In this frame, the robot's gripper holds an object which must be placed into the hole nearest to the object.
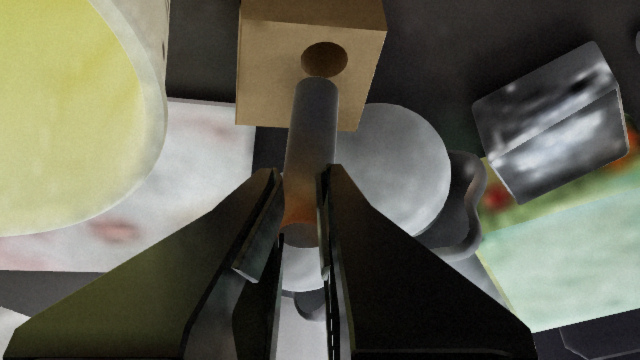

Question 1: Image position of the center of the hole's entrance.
(324, 60)
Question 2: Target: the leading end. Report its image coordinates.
(316, 91)
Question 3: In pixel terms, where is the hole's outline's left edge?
(300, 62)
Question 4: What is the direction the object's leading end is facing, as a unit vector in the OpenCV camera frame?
[0.07, -0.80, 0.60]
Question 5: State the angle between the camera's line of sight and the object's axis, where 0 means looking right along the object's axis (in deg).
44°
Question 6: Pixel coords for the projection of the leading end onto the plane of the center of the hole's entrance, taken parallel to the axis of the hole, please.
(314, 68)
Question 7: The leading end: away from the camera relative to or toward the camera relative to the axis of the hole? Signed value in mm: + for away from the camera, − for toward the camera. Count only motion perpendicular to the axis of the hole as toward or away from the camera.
2.7
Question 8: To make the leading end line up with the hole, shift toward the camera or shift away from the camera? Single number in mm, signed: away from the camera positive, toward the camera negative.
-2.7
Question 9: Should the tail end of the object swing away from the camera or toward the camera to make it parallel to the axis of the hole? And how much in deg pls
Away, 1°
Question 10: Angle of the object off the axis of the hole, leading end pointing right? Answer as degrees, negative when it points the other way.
7
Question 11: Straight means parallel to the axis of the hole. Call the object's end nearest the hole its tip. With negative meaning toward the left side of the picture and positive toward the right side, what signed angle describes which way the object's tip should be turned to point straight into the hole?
-7°
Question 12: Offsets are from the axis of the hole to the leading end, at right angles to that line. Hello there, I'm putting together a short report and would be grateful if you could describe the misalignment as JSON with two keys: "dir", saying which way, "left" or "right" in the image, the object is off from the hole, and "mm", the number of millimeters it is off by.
{"dir": "left", "mm": 3.0}
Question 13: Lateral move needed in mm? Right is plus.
3.0 mm
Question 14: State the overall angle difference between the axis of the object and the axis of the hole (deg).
7°
